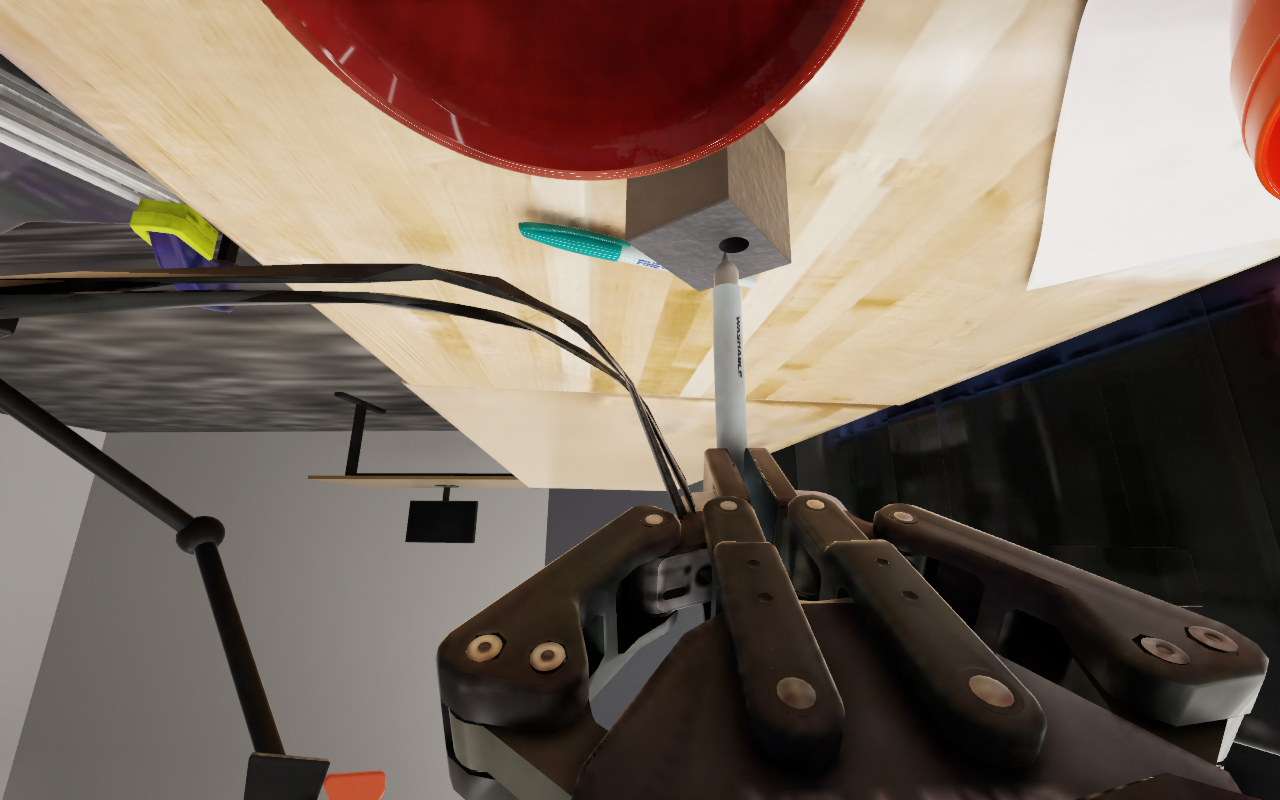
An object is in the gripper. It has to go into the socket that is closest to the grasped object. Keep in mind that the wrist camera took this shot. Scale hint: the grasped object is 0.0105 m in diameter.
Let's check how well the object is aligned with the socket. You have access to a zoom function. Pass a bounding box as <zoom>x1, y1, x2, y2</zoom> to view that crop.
<zoom>630, 190, 810, 370</zoom>
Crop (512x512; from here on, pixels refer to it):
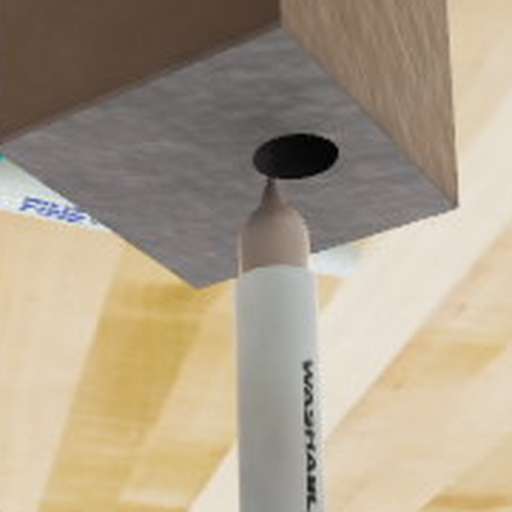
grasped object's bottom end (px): (270, 178)
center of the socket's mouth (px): (295, 157)
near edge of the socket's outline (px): (295, 134)
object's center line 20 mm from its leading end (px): (275, 322)
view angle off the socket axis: 59°
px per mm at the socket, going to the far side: 4.1
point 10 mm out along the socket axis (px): (297, 226)
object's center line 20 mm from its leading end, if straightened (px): (274, 322)
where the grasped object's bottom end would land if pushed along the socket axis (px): (270, 151)
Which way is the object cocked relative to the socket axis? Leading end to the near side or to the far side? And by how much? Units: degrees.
1° to the near side
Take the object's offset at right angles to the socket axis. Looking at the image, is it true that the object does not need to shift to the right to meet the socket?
No
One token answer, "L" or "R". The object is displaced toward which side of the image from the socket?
L
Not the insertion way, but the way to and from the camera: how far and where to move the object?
2.0 mm farther from the camera
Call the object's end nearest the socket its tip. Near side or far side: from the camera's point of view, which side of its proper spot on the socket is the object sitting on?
Near side
